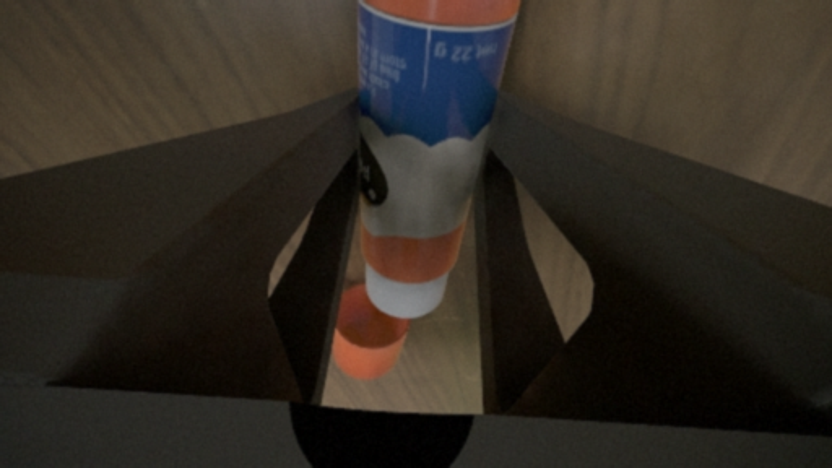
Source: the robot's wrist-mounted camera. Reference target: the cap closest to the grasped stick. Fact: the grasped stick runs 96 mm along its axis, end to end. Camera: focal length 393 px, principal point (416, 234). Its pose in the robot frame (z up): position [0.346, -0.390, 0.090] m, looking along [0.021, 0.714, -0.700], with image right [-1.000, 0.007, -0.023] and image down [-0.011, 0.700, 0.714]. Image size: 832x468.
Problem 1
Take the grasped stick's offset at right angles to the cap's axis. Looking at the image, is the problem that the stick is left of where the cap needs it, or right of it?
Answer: It's right of it.
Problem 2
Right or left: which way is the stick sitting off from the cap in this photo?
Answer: right
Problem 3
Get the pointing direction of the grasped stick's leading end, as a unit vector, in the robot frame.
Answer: [0.10, 1.00, 0.00]
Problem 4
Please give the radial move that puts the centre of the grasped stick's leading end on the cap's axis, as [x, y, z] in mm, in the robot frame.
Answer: [8.3, -1.5, -2.4]
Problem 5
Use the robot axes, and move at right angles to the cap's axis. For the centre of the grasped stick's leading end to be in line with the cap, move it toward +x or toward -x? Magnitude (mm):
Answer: +x, 8 mm
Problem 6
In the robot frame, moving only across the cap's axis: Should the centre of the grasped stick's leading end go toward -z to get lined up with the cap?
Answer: yes
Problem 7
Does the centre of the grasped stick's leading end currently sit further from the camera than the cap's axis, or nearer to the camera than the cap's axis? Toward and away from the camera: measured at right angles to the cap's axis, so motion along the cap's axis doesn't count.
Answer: nearer
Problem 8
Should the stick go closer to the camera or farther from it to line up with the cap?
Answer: Farther
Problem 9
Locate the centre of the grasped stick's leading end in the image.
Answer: (405, 284)
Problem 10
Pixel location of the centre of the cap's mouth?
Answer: (372, 313)
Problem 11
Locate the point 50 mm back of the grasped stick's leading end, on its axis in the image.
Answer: (421, 146)
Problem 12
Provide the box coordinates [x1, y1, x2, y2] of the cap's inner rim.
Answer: [335, 283, 408, 346]
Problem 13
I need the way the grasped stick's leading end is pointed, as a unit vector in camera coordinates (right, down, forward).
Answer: [-0.09, 0.70, 0.71]
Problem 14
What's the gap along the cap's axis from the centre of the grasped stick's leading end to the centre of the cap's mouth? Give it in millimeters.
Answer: 22 mm
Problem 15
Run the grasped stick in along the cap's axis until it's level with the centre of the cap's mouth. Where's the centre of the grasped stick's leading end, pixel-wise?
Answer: (395, 321)
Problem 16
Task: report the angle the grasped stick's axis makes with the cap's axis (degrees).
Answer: 4.8 degrees
